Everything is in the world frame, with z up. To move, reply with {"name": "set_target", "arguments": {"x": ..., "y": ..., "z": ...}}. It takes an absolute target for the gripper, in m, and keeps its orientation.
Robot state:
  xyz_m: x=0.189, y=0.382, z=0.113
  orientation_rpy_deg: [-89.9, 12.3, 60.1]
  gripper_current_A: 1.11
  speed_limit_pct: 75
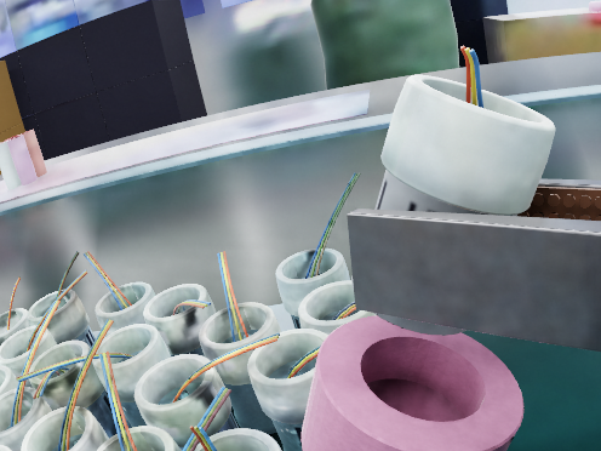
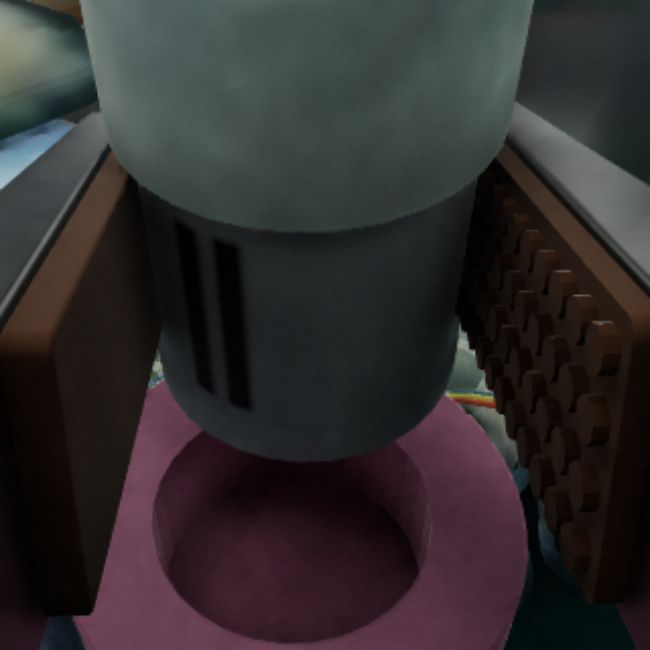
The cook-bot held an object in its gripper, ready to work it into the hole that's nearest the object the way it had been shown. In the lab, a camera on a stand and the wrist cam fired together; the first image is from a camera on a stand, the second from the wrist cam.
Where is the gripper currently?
x=0.189, y=0.382, z=0.113
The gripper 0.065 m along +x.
{"name": "set_target", "arguments": {"x": 0.254, "y": 0.382, "z": 0.113}}
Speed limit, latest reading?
75%
